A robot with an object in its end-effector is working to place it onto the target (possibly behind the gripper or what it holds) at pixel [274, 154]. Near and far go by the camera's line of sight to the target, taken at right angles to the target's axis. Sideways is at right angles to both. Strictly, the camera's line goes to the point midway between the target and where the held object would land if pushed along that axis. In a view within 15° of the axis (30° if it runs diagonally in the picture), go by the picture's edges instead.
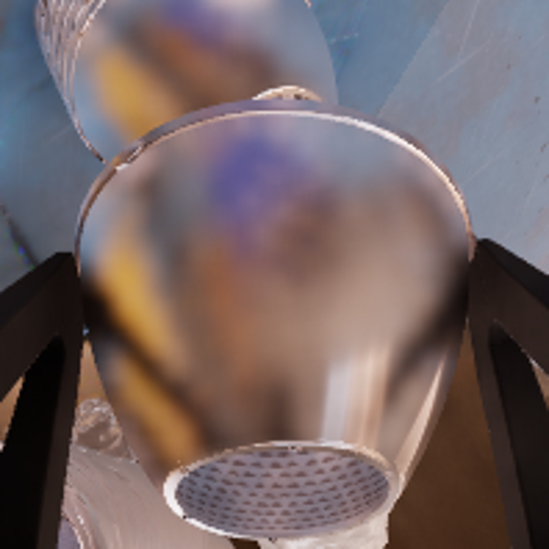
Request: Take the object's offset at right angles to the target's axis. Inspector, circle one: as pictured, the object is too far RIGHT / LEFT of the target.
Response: Left
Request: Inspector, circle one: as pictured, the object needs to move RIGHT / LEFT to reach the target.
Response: Right
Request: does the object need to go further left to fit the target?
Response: no
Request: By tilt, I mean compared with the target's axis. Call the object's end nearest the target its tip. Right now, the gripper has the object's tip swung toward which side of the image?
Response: Right
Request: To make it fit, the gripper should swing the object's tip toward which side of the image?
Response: Left
